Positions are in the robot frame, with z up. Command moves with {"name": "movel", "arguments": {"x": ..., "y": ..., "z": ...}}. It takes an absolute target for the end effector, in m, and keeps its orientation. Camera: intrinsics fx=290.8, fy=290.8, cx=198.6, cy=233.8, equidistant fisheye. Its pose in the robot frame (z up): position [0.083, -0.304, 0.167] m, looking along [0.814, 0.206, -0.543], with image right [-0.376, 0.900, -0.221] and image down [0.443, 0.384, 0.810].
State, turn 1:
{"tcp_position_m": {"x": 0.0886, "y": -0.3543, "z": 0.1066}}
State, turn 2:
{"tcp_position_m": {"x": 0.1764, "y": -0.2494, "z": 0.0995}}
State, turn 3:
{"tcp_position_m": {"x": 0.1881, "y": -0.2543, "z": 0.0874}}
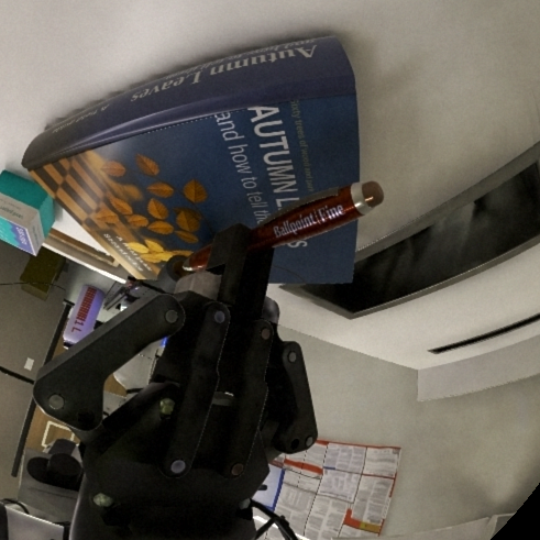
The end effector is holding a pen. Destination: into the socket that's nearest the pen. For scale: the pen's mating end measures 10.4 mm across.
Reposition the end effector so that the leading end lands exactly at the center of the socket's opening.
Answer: {"name": "movel", "arguments": {"x": 0.1986, "y": -0.2539, "z": 0.0848}}

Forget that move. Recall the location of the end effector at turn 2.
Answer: {"x": 0.1764, "y": -0.2494, "z": 0.0995}

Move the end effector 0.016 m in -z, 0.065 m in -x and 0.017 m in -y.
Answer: {"name": "movel", "arguments": {"x": 0.1231, "y": -0.2713, "z": 0.0714}}
